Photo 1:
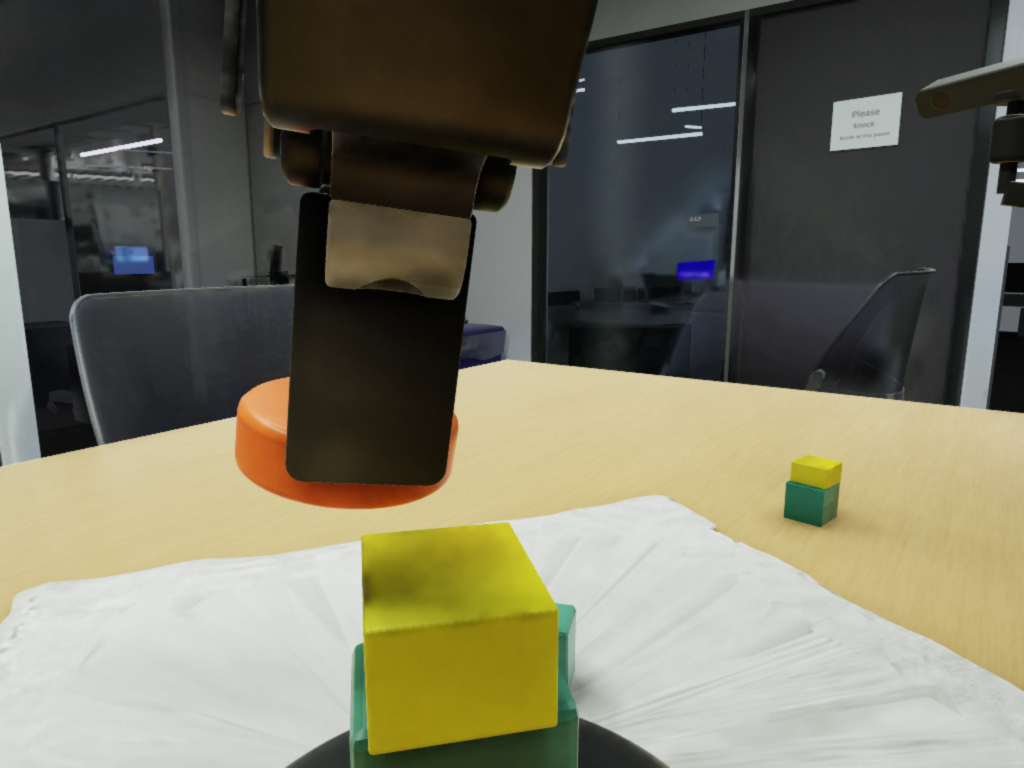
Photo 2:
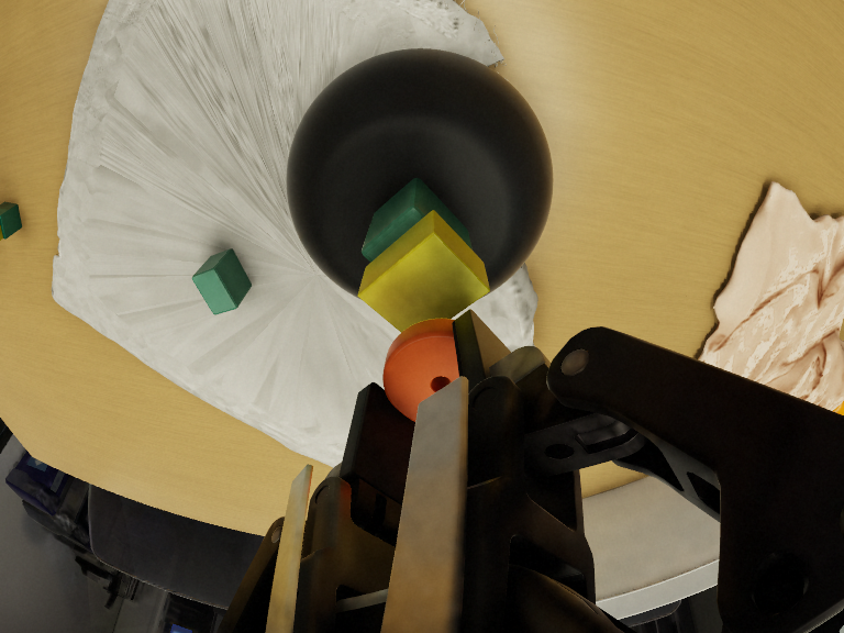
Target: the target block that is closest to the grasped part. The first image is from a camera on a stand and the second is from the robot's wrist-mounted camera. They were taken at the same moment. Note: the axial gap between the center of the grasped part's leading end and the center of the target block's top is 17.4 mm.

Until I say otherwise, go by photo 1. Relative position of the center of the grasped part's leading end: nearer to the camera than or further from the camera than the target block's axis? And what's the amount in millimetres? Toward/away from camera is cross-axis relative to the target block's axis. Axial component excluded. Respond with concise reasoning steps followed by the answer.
Photo 1: leading end at x=347, y=463, target block at x=448, y=566
Photo 2: leading end at x=440, y=365, target block at x=423, y=293
Let g be the gap along the axis, d the offset away from photo 1's camera, and s the offset to the right in photo 1
s ≈ -16.6 mm
In photo 1 it looks 17.8 mm out along the axis: 0.9 g + 0.43 d + 0.03 s = 17.8
In photo 2 it looks 6.4 mm across the axis (right is positive): -0.75 d - 0.66 s = 6.4
Solving: g = 17.4 mm, d = 6.1 mm
Final answer: 6.1 mm further

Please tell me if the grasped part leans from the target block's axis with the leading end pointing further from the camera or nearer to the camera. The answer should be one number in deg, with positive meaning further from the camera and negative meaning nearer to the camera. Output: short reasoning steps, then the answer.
Leading end at x=347, y=463
10 mm back along its center line: x=352, y=409
If it were straight, that would be at x=344, y=407
The difference has a component of 1.5 px nearer to the camera
At about 1.32 px/mm, that's 1.5 / 1.32 = 1.1 mm
Its tail end leans asin(1.1 / 10) = 6° that way, so its leading end points further from the camera
Final answer: +6

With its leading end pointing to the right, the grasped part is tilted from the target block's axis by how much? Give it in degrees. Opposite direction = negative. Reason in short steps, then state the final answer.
Leading end at x=347, y=463
10 mm back along its center line: x=352, y=409
If it were straight, that would be at x=344, y=407
The difference has a component of 8.7 px to the right
At about 6.09 px/mm, that's 8.7 / 6.09 = 1.4 mm
Its tail end leans asin(1.4 / 10) = 8° that way, so its leading end points to the left
Final answer: -8
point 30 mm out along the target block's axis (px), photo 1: x=445, y=395
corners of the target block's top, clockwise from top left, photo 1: x=360, y=533, x=509, y=520, x=561, y=608, x=361, y=631
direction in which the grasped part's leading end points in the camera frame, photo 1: [-0.16, 0.95, 0.27]
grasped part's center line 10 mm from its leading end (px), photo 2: x=440, y=383
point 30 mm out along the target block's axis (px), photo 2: x=421, y=353
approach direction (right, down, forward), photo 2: [0.02, -0.59, 0.80]
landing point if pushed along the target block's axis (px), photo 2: x=439, y=332
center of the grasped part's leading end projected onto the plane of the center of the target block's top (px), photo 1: x=351, y=558
